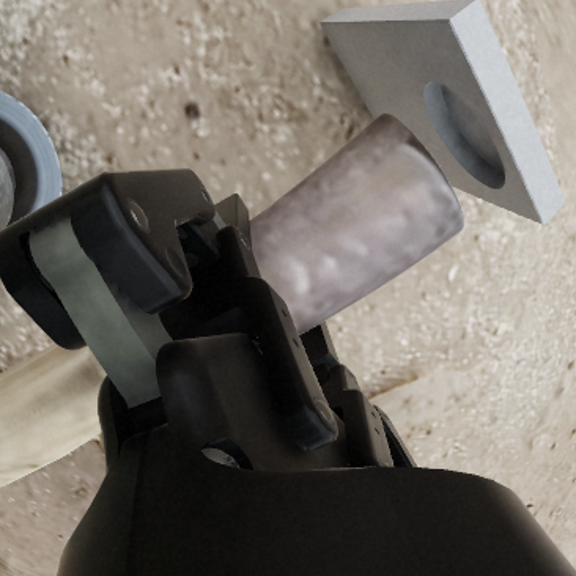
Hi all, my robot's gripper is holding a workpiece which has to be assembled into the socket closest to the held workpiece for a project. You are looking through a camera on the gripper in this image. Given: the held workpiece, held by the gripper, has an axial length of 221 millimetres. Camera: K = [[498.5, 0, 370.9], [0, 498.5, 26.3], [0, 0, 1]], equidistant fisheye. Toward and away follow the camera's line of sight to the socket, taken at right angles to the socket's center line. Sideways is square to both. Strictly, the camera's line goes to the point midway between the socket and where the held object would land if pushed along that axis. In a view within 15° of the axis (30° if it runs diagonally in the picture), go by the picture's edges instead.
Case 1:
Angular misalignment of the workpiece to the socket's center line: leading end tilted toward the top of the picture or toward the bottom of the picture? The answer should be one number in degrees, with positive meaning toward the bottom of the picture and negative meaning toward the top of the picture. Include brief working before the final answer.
Leading end at (422, 173)
50 mm back along its center line: (313, 254)
If it were straight, that would be at (316, 257)
The difference has a component of 3.8 px toward the top of the picture
At about 2.83 px/mm, that's 3.8 / 2.83 = 1.3 mm
Its tail end leans asin(1.3 / 50) = 1° that way, so its leading end points toward the bottom of the picture
Answer: +1
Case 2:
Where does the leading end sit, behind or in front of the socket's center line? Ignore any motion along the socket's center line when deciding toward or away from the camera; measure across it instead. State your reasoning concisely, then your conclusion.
Leading end at (422, 173), socket at (463, 137)
Gap along the axis ≈ 28.2 mm
Pushed straight in, it lands at (474, 128)
Its miss has a component of 14.5 px toward the viewer
Scale that way ≈ 1.01 px/mm
Offset = 14.5 / 1.01 = 14.4 mm
Answer: in front
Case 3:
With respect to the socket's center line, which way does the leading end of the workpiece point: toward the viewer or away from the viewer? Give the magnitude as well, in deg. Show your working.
If it were straight, the workpiece would be seen about 73° from end-on
It's seen about 73° from end-on
Its tail end leans 73 - 73 = 0°
Answer: 0°
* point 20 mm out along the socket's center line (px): (428, 167)
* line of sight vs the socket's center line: 67°
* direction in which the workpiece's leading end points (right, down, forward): [0.78, -0.50, 0.38]
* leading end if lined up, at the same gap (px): (413, 179)
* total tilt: 2°
